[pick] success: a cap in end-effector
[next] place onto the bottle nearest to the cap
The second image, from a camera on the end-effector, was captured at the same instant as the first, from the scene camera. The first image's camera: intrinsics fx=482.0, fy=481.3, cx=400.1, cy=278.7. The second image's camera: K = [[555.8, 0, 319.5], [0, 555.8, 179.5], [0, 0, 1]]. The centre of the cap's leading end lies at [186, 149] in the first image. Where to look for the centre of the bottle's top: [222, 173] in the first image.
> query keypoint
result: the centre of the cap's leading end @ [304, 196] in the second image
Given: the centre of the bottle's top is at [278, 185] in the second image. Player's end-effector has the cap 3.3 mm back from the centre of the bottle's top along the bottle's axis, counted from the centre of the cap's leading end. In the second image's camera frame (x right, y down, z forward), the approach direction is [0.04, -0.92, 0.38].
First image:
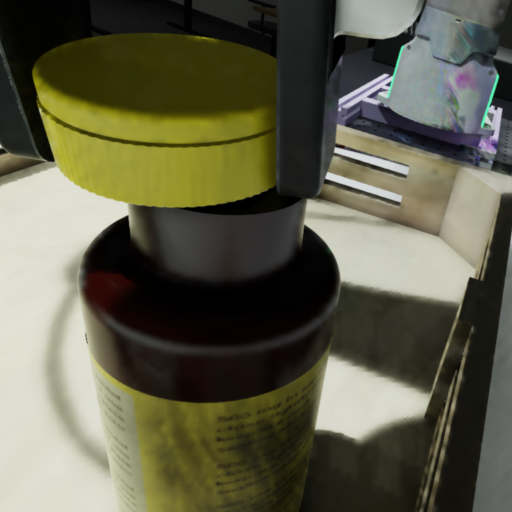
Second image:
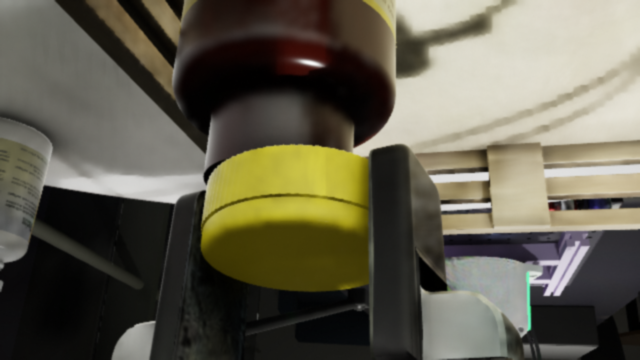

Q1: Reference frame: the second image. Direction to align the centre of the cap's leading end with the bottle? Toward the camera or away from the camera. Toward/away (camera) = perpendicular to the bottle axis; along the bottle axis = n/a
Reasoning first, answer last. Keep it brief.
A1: The second image: leading end at [304, 196], bottle at [278, 185]
The first image: leading end at [186, 149], bottle at [222, 173]
Let g be the gap along the axis, d the offset away from the second image's camera, and s the offset to the right in the second image
s ≈ 5.6 mm
In the second image it looks 1.8 mm out along the axis: 0.93 g + 0.37 d - 0.01 s = 1.8
In the first image it looks -6.2 mm across the axis (right is positive): 0.75 d - 0.66 s = -6.2
Solving: g = 3.3 mm, d = -3.3 mm
So: Away

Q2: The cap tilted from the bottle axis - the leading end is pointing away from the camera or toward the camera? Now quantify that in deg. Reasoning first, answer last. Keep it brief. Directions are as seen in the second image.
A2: If it were straight, the cap would be seen about 69° from end-on
It's seen about 62° from end-on
Its back end leans 69 - 62 = 7° toward the camera, so its leading end points away from the camera
So: Away, 7°
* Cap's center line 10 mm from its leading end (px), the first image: [178, 94]
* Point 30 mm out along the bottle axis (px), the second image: [267, 327]
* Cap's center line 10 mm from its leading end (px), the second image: [301, 240]
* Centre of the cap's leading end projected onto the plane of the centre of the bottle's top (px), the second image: [305, 181]
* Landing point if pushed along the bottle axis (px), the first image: [186, 166]
